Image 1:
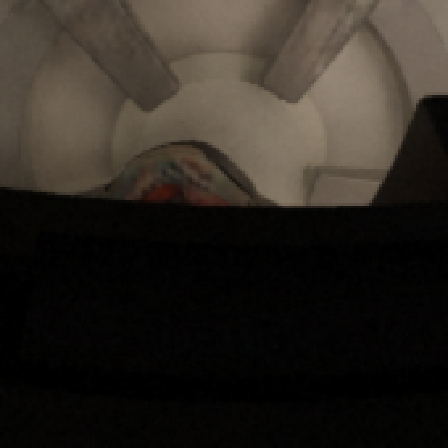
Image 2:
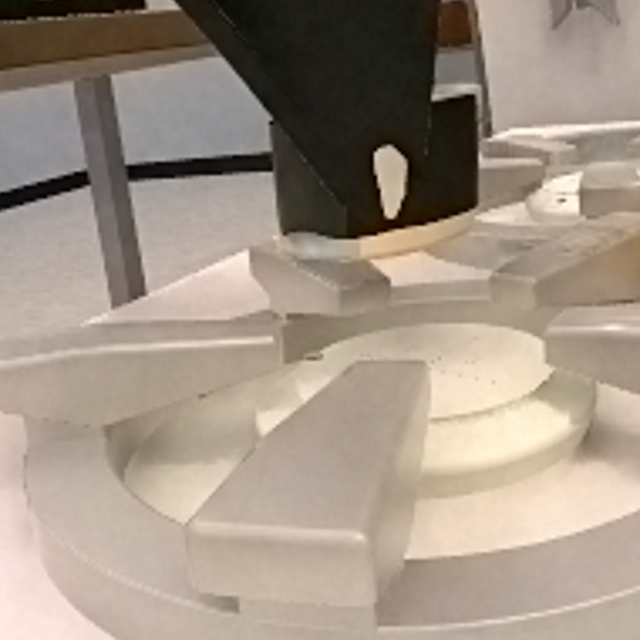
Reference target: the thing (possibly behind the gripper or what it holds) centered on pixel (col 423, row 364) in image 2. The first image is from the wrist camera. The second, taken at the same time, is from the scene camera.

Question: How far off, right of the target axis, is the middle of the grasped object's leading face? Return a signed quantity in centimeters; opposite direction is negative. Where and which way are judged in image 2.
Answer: -0.57
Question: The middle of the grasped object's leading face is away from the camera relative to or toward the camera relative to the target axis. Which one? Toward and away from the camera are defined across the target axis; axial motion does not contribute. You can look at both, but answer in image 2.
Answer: away
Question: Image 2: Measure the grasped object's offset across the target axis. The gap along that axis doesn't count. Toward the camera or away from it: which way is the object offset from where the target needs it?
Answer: Away
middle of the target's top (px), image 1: (220, 159)
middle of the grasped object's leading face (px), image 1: (186, 204)
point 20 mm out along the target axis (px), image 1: (224, 185)
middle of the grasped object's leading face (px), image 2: (376, 240)
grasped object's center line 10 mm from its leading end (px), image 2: (368, 180)
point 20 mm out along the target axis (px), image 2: (412, 241)
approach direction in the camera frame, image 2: [0.16, 0.97, 0.20]
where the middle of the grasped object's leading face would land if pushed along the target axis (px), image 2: (388, 350)
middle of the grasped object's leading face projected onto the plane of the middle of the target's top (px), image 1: (186, 178)
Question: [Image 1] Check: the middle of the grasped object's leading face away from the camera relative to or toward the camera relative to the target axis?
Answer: away
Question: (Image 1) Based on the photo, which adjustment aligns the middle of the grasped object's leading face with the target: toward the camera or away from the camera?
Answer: toward
